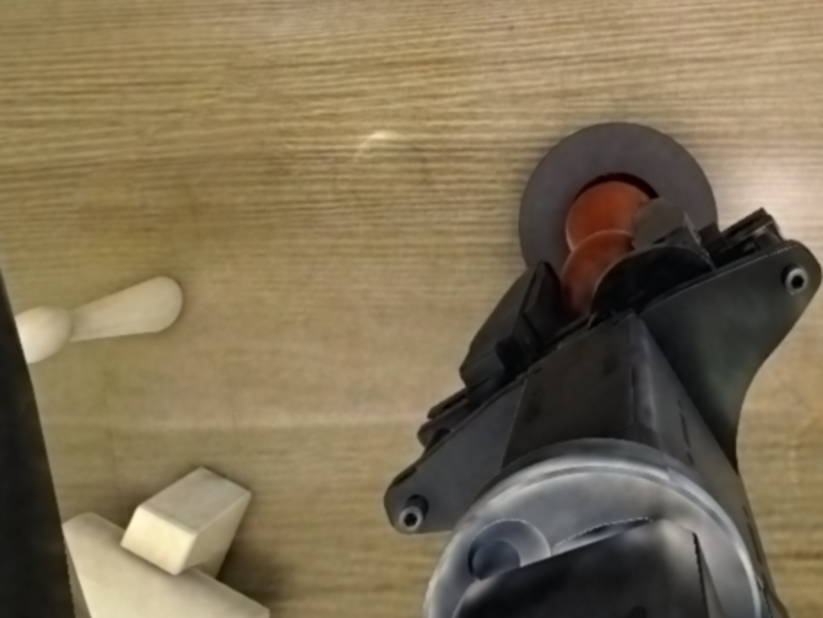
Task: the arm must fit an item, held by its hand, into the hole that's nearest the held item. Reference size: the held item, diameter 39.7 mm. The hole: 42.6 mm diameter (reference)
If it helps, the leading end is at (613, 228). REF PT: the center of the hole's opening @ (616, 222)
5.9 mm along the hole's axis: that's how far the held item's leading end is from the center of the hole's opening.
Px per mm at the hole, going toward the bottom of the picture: 2.4
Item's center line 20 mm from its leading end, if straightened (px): (608, 233)
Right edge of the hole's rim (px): (666, 222)
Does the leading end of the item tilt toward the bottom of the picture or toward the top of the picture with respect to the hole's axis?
Up
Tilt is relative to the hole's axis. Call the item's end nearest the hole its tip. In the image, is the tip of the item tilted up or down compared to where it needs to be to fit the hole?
up
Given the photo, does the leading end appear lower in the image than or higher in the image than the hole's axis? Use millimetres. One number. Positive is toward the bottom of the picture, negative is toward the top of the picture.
+2
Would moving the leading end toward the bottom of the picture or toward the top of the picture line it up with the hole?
Up
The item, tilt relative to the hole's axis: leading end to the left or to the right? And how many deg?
6° left
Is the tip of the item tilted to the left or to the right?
The tip is tilted to the left.
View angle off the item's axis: 17°
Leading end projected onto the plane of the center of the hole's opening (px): (614, 226)
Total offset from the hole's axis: 2 mm
